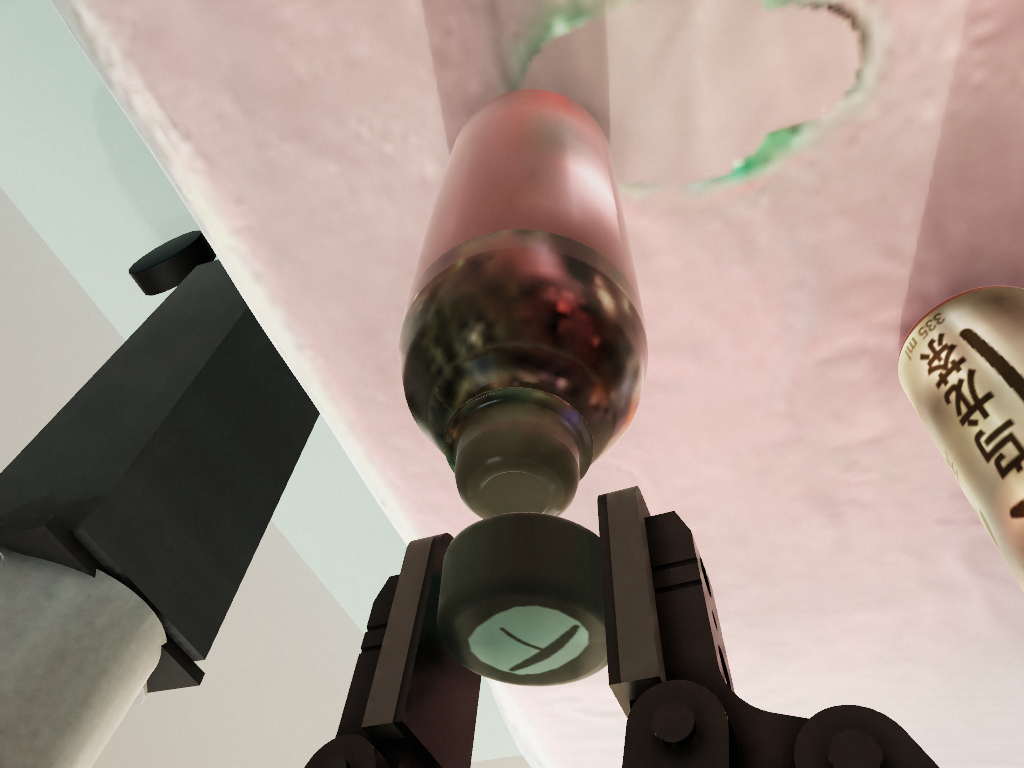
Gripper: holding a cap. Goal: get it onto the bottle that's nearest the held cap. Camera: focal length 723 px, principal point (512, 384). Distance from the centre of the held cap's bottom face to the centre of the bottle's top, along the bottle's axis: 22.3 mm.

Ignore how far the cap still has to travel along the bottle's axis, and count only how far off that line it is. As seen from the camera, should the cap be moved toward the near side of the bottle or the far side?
far

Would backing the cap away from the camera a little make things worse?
No

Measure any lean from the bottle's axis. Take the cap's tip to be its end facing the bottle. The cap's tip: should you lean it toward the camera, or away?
away

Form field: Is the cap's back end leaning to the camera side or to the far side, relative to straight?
The back end leans 2° to the far side.

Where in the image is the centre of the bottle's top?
(515, 496)

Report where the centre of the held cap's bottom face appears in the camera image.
(530, 563)

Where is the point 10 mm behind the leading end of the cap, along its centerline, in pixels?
(528, 613)

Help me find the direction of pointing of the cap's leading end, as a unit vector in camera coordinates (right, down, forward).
[0.06, -0.60, 0.80]

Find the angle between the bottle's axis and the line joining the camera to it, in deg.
45

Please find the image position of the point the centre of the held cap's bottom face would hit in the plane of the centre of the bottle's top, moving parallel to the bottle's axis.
(536, 475)

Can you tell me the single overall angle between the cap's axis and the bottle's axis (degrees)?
2
